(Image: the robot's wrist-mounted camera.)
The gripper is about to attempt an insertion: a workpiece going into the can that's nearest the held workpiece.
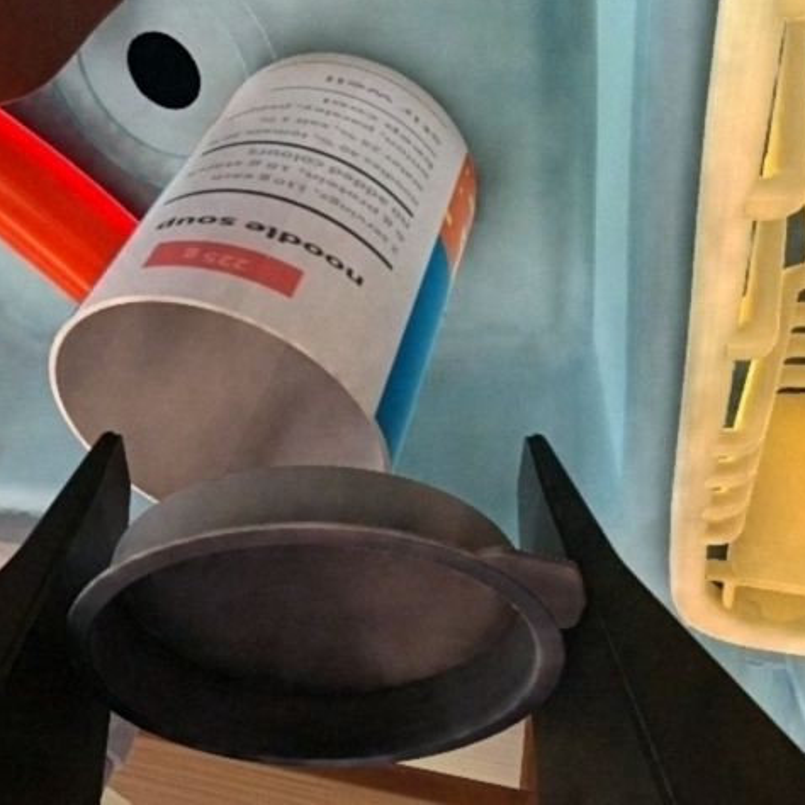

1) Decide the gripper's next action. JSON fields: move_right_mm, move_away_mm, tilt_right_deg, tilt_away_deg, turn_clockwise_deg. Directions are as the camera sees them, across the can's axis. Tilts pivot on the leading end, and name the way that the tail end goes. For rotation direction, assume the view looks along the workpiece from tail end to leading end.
{"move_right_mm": -24.6, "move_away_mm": 9.6, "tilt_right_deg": -14, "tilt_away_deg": 7, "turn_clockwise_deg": 0}
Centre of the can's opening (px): (216,435)
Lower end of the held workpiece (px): (317,595)
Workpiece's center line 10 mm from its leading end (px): (315,660)
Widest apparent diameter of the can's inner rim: 353 px
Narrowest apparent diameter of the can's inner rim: 200 px
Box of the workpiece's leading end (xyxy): [111, 464, 524, 688]
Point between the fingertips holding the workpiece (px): (329,462)
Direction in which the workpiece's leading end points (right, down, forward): [0.02, -0.71, 0.70]
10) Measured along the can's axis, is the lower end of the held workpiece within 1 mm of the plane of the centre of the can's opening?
No
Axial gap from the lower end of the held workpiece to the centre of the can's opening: 25 mm
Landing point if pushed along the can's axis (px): (363,461)
